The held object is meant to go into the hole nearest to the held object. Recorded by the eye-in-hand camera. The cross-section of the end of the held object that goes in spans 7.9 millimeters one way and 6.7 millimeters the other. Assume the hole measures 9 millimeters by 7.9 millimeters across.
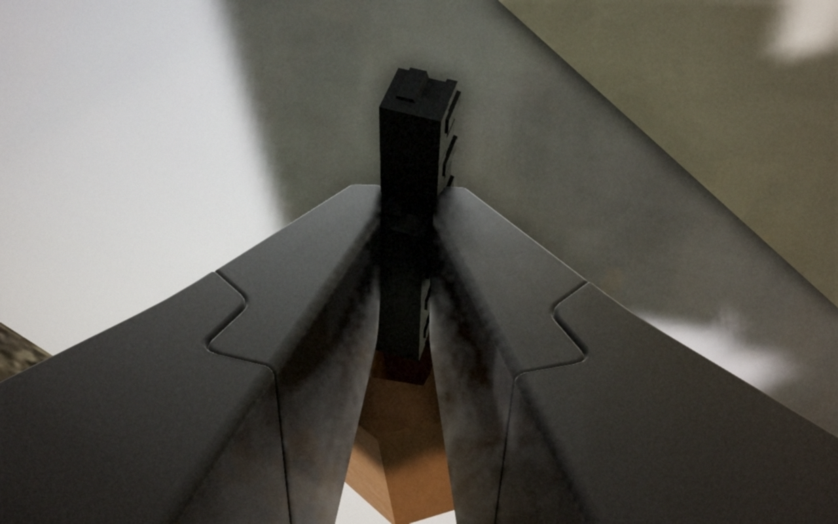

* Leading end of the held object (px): [402, 337]
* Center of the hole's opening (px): [402, 358]
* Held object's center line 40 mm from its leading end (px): [405, 137]
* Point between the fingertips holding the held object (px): [414, 210]
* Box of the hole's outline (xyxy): [364, 332, 439, 386]
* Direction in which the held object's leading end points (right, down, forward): [-0.02, 0.61, 0.79]
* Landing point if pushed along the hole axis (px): [403, 345]

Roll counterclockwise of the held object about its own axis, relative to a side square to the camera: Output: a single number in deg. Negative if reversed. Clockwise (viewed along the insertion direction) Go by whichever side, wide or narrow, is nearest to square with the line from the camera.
-17

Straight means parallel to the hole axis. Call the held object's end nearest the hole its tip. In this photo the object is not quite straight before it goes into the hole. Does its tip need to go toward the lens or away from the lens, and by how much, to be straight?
Toward the lens, 6°

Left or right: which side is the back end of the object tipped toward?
Right

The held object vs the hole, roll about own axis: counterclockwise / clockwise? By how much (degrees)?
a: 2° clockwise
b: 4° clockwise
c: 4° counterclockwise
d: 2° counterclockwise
b

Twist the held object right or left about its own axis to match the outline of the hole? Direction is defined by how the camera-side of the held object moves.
Right

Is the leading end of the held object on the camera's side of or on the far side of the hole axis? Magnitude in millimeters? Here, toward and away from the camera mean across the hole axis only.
Far side, 2.3 mm

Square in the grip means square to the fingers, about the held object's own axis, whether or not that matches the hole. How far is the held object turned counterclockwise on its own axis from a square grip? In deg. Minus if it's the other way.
-16
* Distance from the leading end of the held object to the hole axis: 2.4 mm
